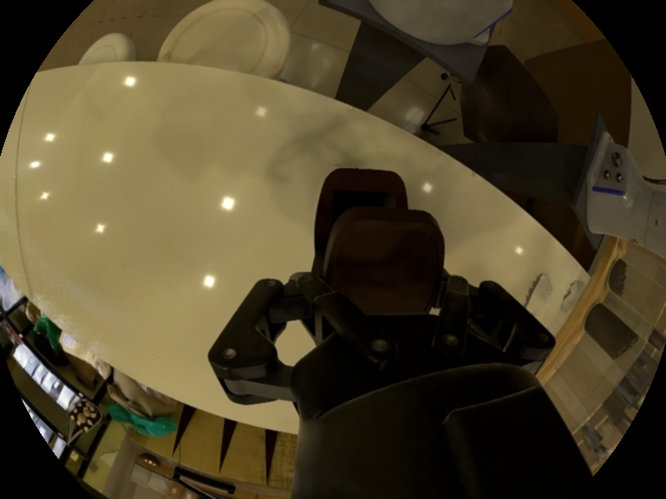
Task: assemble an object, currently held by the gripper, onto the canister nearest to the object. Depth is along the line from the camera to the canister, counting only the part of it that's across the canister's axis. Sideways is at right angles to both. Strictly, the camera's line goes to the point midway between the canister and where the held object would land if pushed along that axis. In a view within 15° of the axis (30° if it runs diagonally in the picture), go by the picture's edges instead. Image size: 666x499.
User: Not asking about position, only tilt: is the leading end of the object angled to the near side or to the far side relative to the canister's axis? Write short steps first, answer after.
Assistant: Leading end at (380, 283)
10 mm back along its center line: (382, 293)
If it were straight, that would be at (384, 291)
The difference has a component of 1.3 px to the far side
At about 1.4 px/mm, that's 1.3 / 1.4 = 0.9 mm
Its tail end leans asin(0.9 / 10) = 5° that way, so its leading end points to the near side
Answer: near side
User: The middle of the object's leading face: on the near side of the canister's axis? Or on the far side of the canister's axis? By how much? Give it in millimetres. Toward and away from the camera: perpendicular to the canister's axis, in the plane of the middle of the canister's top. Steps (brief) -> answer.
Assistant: Leading end at (380, 283), canister at (362, 237)
Gap along the axis ≈ 25.6 mm
Pushed straight on, it lands at (371, 266)
Its miss has a component of 29.0 px to the far side
Scale that way ≈ 1.32 px/mm
Offset = 29.0 / 1.32 = 22.0 mm
Answer: 22.0 mm to the far side
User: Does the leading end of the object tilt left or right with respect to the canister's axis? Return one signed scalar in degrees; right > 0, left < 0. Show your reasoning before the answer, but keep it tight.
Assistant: Leading end at (380, 283)
10 mm back along its center line: (382, 293)
If it were straight, that would be at (384, 291)
The difference has a component of 2.9 px left
At about 1.72 px/mm, that's 2.9 / 1.72 = 1.7 mm
Its tail end leans asin(1.7 / 10) = 10° that way, so its leading end points right
Answer: 10
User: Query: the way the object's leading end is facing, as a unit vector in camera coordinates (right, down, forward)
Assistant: [0.02, -0.50, 0.87]
